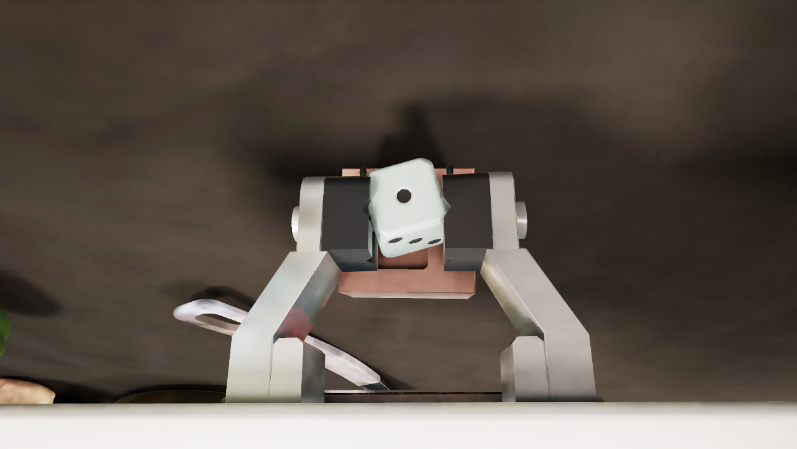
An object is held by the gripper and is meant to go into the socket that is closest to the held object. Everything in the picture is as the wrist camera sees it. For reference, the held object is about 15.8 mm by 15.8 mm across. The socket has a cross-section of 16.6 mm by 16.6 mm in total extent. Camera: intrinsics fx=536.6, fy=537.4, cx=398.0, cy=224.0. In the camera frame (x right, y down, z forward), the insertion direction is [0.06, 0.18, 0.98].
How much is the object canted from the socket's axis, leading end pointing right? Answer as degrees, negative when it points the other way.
+1

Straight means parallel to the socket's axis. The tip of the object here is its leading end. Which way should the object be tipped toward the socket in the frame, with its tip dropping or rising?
rising

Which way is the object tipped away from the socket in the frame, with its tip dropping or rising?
dropping

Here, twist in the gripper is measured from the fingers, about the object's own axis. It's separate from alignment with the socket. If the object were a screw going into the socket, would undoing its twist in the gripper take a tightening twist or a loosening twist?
It would take a tightening twist of 15 degrees.

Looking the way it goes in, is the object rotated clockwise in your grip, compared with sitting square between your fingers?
No

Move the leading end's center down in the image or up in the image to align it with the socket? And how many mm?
1.9 mm down

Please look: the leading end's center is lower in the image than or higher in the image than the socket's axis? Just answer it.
Higher

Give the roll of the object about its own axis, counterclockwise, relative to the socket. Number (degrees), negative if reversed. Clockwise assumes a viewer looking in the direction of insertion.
+17

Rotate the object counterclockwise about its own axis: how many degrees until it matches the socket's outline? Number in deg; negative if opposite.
-17
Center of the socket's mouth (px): (395, 236)
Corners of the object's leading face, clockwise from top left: (367, 200), (430, 182), (450, 242), (384, 261)
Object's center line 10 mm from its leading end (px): (405, 205)
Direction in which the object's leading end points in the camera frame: [0.07, 0.33, 0.94]
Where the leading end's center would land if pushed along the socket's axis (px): (409, 228)
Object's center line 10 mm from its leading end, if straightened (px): (406, 212)
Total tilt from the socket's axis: 9°
